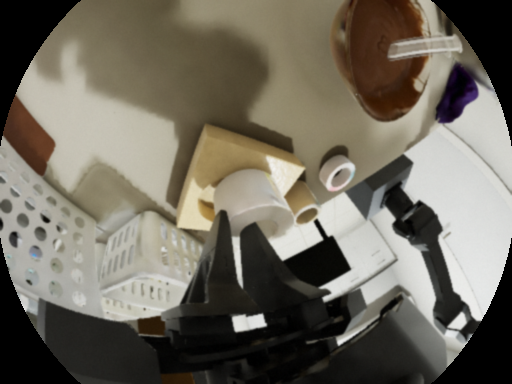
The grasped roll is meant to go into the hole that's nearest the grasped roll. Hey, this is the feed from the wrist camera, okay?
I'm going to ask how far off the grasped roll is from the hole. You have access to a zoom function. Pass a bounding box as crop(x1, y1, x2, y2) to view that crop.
crop(180, 110, 340, 270)
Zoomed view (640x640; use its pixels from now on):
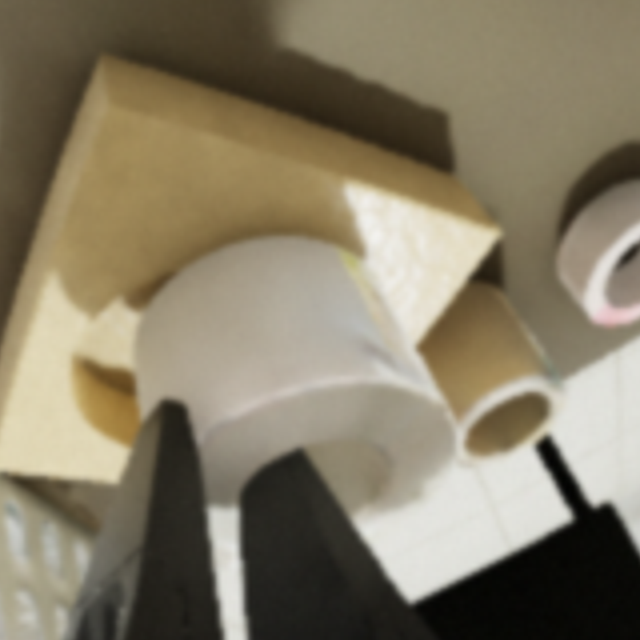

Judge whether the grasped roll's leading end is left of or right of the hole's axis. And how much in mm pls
Right, 14.8 mm

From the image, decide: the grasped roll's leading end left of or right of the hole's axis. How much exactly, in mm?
Right, 14.8 mm

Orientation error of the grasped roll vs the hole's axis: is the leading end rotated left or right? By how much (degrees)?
Right, 1°
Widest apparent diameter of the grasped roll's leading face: 261 px
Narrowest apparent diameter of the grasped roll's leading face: 186 px

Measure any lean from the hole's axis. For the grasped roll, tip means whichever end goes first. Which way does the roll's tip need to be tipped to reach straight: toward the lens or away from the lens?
Toward the lens, by 3°.

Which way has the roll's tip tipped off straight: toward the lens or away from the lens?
Away from the lens, by 3°.
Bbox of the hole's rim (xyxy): [70, 264, 333, 454]
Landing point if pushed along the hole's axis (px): [259, 335]
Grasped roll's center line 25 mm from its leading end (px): [291, 427]
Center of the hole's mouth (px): [205, 371]
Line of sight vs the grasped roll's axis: 45°

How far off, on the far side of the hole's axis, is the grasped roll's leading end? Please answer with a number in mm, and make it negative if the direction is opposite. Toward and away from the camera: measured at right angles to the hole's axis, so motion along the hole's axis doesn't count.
-6.4

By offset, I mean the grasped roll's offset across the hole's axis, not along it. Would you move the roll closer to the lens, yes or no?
No
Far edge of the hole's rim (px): [232, 445]
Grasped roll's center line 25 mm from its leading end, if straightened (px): [294, 430]
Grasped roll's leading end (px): [263, 345]
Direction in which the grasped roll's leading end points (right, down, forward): [-0.27, -0.65, 0.71]
